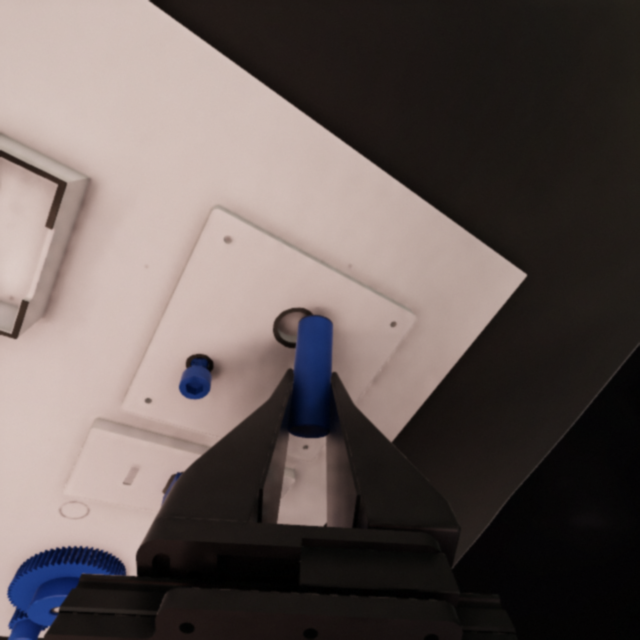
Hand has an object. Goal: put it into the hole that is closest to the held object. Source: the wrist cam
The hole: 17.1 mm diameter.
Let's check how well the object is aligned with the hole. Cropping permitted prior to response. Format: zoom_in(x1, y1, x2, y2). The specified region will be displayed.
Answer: zoom_in(210, 290, 420, 500)
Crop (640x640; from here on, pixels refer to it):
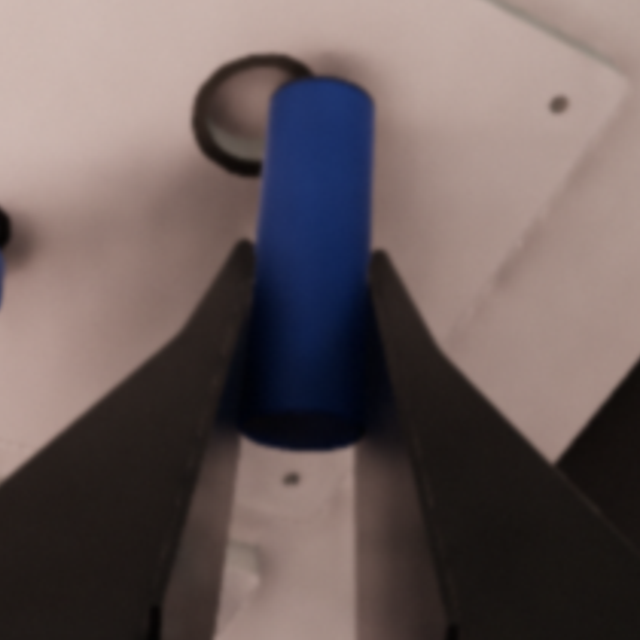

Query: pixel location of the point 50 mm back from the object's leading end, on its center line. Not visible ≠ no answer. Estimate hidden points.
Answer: [301, 434]

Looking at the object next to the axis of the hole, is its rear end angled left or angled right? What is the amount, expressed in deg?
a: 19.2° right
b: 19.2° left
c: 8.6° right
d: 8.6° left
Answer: b

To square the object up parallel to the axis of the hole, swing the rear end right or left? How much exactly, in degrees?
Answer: Right, 19.2°

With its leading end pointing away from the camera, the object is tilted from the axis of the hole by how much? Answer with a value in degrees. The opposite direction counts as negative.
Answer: -24.8

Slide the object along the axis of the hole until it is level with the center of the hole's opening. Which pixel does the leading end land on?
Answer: [314, 84]

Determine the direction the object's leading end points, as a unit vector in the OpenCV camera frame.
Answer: [0.04, -0.82, 0.58]

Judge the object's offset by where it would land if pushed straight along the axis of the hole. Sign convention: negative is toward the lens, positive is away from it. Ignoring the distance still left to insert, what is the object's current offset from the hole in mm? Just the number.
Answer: -2.4

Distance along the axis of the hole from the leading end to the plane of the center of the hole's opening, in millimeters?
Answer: 7.1 mm

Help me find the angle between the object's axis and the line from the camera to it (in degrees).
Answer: 55.5°

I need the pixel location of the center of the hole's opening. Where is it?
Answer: [260, 116]

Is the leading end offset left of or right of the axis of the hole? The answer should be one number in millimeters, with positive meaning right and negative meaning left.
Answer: 9.6

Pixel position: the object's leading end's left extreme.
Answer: [270, 107]

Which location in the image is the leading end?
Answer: [322, 104]
